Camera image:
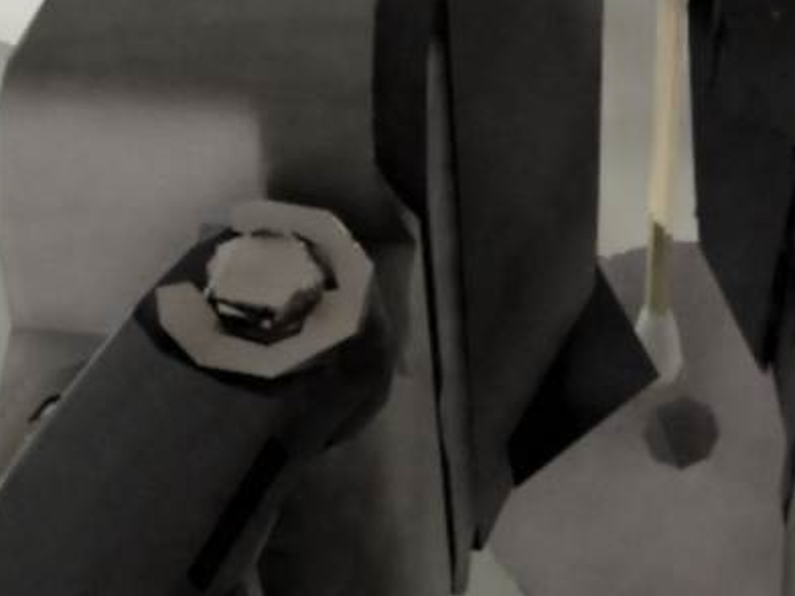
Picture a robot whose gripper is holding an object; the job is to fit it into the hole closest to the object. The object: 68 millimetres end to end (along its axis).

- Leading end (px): (652, 395)
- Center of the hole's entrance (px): (681, 432)
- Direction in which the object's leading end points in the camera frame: [-0.06, 0.68, 0.73]
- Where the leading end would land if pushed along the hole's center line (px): (654, 400)
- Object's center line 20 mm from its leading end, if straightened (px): (615, 299)

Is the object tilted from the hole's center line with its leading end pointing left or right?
Left

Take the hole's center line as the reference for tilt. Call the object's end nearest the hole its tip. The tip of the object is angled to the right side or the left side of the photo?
It is angled to the left side.

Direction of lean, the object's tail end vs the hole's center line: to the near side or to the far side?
Far side

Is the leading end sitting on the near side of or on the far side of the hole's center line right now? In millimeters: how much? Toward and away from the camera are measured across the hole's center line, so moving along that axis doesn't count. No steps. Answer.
3.9 mm to the far side

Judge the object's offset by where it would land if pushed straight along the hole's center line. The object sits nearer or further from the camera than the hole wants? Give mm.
Further, 3.9 mm.

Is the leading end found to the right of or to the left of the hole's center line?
Left

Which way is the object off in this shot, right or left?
It's off to the left.
